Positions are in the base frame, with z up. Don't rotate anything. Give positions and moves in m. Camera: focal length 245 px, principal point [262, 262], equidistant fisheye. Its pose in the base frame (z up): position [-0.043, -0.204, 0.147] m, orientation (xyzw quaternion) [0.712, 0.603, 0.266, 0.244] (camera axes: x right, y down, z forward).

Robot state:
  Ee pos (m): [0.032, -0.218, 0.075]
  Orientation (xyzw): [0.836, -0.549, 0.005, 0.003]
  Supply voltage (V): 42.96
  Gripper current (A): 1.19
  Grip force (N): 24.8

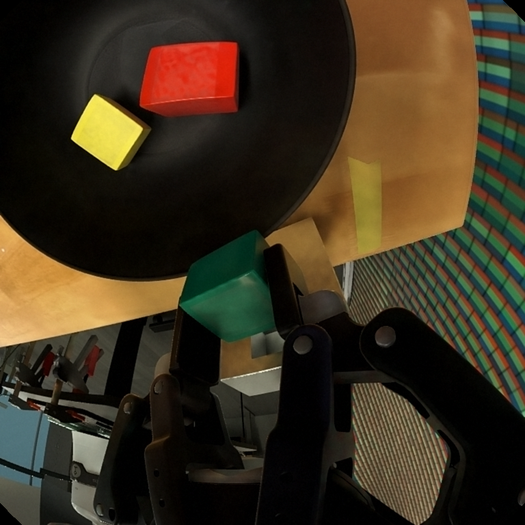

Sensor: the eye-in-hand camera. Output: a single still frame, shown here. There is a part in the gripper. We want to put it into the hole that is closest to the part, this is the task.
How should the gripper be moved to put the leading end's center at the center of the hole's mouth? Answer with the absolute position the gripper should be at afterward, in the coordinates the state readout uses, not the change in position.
[0.047, -0.209, 0.075]
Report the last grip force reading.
24.8 N
